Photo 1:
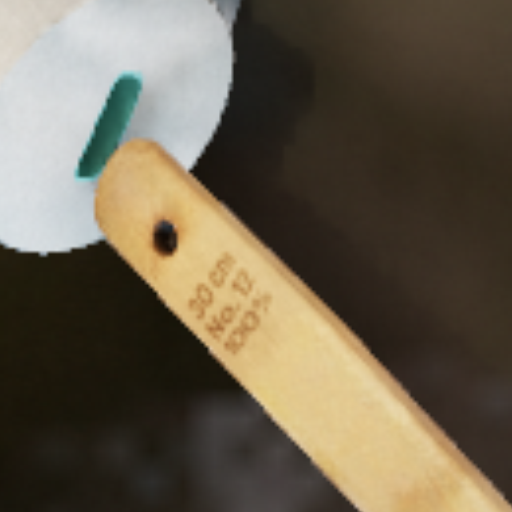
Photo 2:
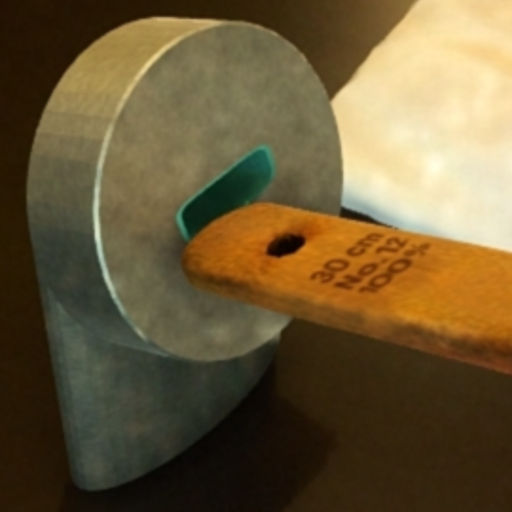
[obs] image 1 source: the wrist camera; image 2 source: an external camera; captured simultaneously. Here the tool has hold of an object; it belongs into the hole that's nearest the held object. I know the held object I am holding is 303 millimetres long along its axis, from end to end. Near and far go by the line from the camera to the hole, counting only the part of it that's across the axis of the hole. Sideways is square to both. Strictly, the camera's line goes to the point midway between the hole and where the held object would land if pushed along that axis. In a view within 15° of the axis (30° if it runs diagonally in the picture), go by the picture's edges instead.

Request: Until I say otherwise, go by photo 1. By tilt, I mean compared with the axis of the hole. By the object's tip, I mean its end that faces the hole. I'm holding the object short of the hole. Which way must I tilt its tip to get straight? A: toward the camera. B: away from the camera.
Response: B
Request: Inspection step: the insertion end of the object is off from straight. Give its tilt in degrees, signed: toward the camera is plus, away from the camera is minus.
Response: 2°
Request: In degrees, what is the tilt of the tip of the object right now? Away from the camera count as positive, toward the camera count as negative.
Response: -2°
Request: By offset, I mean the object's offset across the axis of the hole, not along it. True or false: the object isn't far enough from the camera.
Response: False
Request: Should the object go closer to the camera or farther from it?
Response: Closer
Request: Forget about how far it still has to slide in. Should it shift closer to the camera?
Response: Yes
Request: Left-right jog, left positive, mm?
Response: -5.3 mm
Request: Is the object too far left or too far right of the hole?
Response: left
